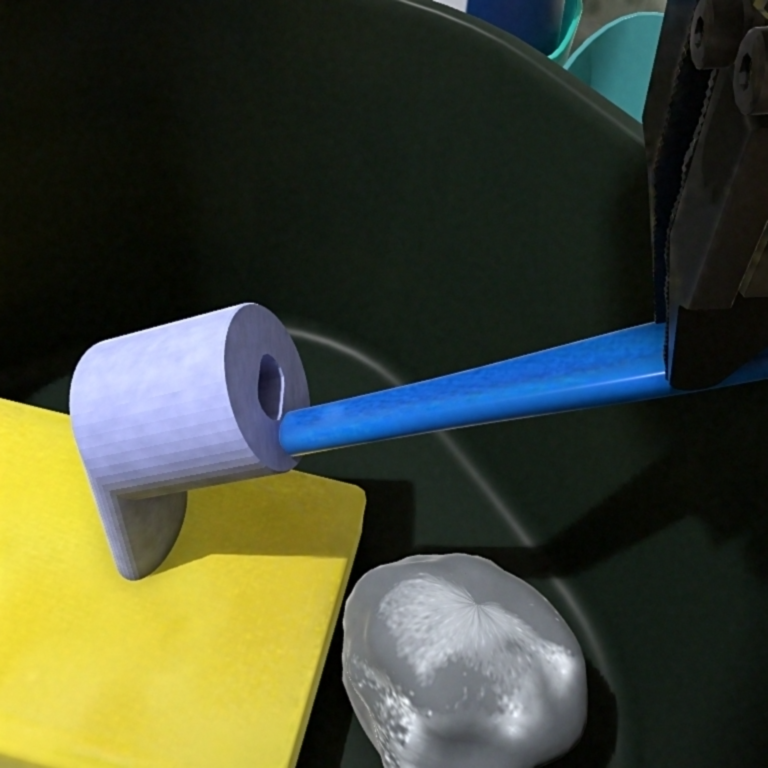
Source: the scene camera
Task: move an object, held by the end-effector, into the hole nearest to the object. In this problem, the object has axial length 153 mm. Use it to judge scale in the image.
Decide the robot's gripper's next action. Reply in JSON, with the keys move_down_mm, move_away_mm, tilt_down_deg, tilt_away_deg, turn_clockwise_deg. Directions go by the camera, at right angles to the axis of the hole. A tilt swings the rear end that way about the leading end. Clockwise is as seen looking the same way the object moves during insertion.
{"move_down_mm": -9.8, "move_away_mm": 0.2, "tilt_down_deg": 1, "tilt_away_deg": 1, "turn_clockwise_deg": 0}
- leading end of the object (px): (283, 435)
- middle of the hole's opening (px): (271, 387)
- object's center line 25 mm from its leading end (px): (401, 410)
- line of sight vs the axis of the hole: 63°
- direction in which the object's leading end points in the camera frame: [-0.92, 0.21, 0.35]
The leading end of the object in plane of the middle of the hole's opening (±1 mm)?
yes
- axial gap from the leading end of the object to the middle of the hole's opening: 0.6 mm
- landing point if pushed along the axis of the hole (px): (281, 436)
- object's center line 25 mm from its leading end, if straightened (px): (402, 412)
